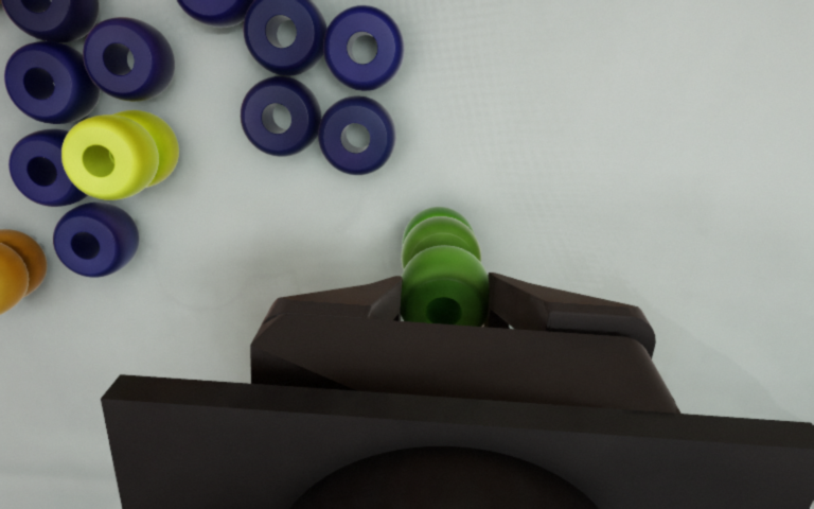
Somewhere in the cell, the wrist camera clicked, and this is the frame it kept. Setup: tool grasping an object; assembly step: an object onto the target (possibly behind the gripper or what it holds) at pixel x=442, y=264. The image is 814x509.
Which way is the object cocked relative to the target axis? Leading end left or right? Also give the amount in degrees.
right, 6°

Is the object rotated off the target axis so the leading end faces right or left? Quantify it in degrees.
right, 6°

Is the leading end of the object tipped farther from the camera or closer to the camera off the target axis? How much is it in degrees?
closer, 14°

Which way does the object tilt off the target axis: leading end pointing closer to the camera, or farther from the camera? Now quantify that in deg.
closer, 14°

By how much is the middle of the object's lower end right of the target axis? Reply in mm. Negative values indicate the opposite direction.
0.2

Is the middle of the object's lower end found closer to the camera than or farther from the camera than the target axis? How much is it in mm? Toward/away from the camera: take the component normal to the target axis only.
closer, 0.2 mm
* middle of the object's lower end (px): (444, 277)
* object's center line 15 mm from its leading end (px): (444, 305)
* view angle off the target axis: 18°
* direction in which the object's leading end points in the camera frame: [0.07, -0.52, 0.85]
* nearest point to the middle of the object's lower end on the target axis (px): (444, 278)
